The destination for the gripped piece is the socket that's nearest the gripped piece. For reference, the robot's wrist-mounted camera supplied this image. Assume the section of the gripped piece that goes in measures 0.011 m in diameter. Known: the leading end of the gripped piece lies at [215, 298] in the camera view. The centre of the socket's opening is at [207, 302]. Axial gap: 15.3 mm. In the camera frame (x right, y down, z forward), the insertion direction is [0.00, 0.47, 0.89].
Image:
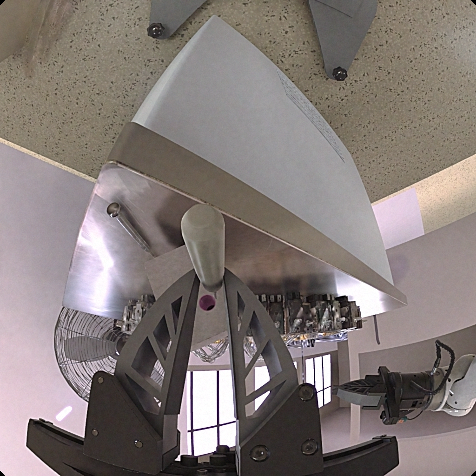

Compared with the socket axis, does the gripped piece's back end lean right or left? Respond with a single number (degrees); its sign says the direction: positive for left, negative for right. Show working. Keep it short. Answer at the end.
Leading end at [215, 298]
50 mm back along its center line: [211, 273]
If it were straight, that would be at [205, 275]
The difference has a component of 5.4 px right
At about 2.1 px/mm, that's 5.4 / 2.1 = 2.6 mm
Its back end leans asin(2.6 / 50) = 3° that way, so its leading end points left
=> -3
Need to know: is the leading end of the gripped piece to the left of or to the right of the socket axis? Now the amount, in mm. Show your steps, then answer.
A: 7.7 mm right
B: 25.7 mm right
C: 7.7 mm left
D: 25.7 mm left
Leading end at [215, 298], socket at [207, 302]
Gap along the axis ≈ 15.3 mm
Pushed straight in, it lands at [217, 302]
Its miss has a component of 10.3 px right
Scale that way ≈ 1.34 px/mm
Offset = 10.3 / 1.34 = 7.7 mm
=> A
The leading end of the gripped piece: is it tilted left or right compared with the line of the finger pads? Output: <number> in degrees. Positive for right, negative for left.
0
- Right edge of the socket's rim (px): [215, 302]
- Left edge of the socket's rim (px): [199, 302]
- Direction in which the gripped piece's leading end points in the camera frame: [-0.05, 0.48, 0.88]
